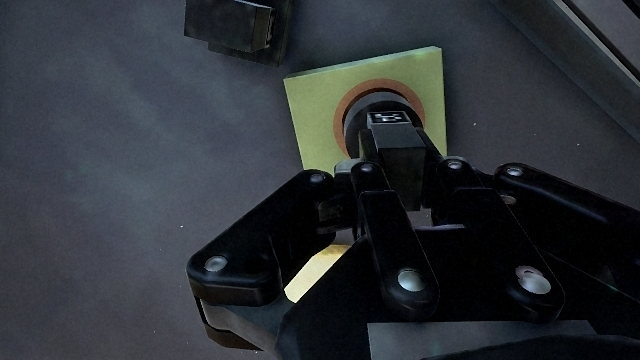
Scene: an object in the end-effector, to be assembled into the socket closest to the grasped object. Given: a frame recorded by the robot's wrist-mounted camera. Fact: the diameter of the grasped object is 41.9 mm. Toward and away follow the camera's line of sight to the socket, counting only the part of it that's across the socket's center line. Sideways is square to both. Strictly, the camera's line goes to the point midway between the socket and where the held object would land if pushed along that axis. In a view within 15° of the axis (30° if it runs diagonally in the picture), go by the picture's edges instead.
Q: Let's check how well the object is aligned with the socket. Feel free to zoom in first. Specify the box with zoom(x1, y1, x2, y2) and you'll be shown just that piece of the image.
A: zoom(280, 80, 440, 240)
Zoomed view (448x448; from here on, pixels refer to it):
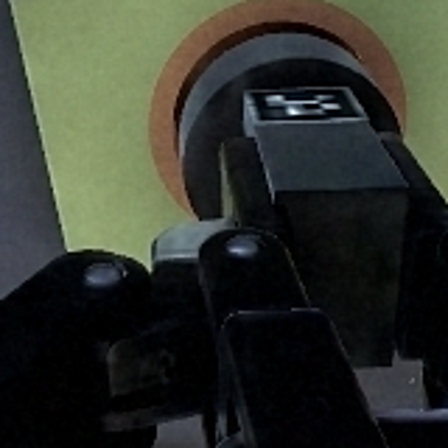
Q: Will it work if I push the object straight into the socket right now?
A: No. Tilt the object's back end 3.4° nearer to the camera, pivoting on its leading end. Then guide it straight in.
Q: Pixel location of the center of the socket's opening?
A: (276, 127)
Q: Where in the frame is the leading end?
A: (280, 133)
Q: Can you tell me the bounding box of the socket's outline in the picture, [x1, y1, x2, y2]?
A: [172, 20, 381, 224]
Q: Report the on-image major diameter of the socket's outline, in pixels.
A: 213 px
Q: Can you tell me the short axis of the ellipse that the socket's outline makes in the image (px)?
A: 199 px
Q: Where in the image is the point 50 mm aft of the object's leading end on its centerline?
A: (318, 234)
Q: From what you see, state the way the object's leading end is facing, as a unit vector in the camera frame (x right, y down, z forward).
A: [0.03, -0.46, 0.89]
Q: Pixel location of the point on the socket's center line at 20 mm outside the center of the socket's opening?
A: (285, 155)
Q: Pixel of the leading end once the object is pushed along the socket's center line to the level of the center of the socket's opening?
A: (277, 125)
